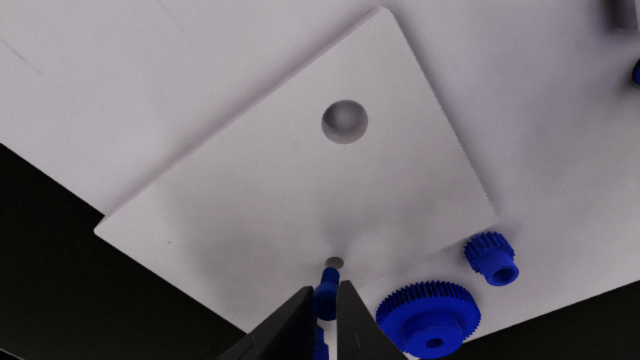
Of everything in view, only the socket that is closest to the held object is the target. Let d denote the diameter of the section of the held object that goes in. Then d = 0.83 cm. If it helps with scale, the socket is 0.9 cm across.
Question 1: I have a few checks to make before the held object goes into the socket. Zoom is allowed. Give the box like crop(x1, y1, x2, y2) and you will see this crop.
crop(270, 220, 400, 350)
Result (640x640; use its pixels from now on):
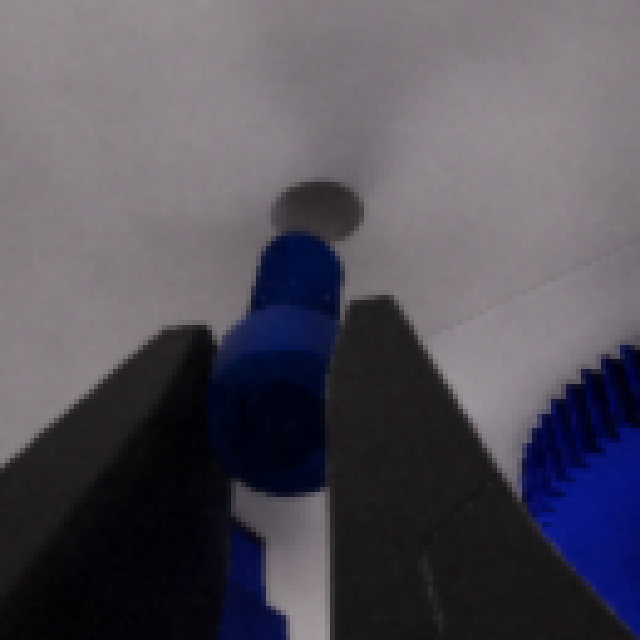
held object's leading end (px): [300, 271]
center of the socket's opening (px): [317, 216]
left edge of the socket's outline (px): [271, 219]
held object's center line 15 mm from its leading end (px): [291, 344]
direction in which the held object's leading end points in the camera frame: [0.09, -0.13, 0.99]
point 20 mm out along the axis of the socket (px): [331, 389]
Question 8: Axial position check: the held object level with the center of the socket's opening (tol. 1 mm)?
no
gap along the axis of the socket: 6.6 mm
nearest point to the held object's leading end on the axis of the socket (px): [321, 268]
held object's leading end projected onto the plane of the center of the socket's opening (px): [297, 218]
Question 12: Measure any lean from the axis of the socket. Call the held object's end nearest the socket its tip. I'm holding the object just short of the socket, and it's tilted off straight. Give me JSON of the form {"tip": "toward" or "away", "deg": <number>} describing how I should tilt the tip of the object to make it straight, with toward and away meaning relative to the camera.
{"tip": "toward", "deg": 26.3}
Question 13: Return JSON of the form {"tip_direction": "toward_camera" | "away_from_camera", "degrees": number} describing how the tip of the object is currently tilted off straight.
{"tip_direction": "away_from_camera", "degrees": 26.3}
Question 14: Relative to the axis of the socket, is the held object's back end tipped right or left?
left
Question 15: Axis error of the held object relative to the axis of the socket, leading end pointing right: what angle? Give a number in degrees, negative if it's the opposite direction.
4.6
